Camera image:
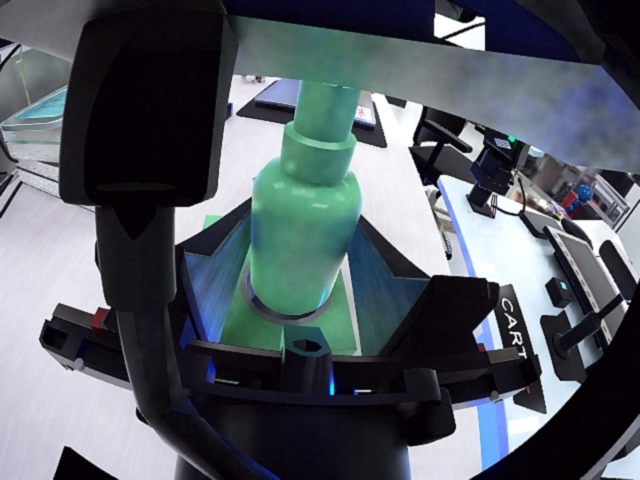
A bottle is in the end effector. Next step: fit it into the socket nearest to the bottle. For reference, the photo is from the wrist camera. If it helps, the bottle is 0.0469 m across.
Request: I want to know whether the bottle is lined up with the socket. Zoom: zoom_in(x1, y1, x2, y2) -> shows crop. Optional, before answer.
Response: zoom_in(150, 30, 480, 360)
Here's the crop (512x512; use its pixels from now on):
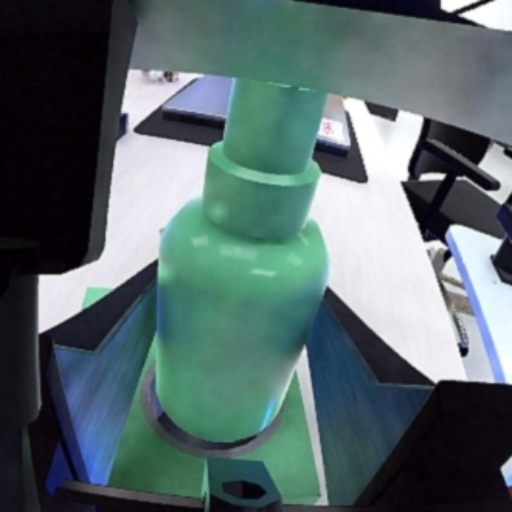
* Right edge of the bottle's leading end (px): (279, 400)
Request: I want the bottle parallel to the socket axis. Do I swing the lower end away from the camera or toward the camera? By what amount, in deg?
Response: 0 deg
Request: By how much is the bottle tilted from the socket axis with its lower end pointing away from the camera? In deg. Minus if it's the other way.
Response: 0
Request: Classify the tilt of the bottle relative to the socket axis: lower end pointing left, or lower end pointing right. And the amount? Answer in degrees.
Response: 0 deg
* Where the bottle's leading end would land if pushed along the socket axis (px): (218, 393)
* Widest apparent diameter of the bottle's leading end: 122 px
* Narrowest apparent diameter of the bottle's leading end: 98 px
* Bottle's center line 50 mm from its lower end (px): (238, 288)
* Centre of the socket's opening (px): (212, 394)
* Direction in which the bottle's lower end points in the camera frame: [-0.19, 0.70, 0.69]
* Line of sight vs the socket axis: 36 deg
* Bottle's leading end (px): (219, 390)
